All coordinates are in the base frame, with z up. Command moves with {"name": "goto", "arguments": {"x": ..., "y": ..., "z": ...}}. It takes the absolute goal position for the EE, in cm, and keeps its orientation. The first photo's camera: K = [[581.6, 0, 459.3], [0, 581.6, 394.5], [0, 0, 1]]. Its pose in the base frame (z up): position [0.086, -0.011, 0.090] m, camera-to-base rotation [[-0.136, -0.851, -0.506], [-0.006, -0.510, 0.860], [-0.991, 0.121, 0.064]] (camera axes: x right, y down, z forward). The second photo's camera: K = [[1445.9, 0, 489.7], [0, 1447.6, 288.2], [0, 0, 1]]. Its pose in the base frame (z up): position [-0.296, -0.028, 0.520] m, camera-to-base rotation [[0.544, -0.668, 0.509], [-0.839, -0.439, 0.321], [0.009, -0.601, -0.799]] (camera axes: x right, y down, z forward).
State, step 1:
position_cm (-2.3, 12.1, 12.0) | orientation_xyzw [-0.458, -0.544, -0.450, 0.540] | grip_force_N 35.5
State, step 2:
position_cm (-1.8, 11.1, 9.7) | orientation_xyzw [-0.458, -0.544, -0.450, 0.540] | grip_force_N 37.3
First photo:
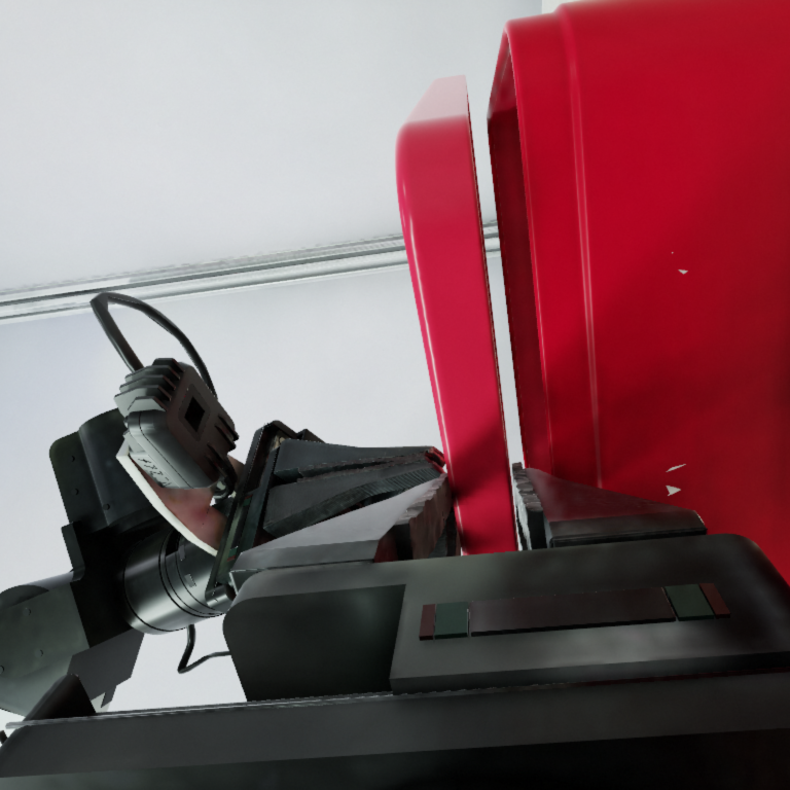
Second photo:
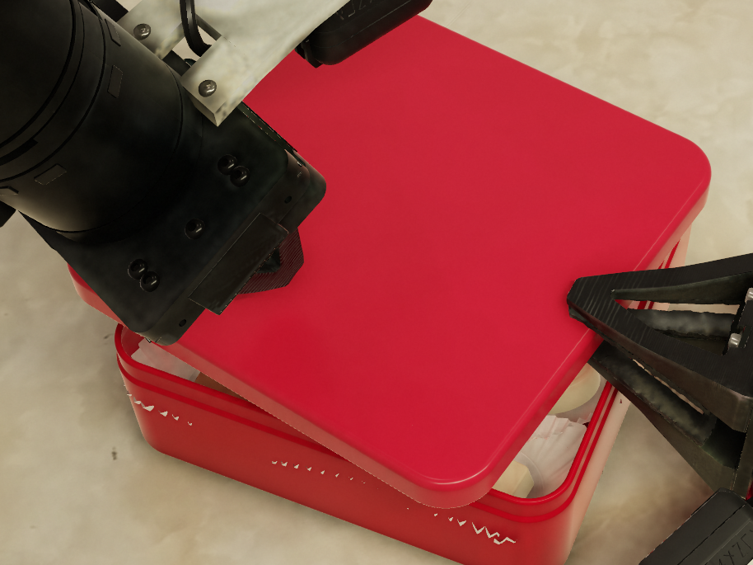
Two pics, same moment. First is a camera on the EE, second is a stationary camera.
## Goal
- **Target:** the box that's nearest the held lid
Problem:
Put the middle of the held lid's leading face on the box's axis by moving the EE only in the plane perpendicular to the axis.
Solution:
{"name": "goto", "arguments": {"x": -1.5, "y": 10.4, "z": 9.7}}
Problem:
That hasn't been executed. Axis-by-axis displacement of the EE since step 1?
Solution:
(0.5, -1.0, -2.3)
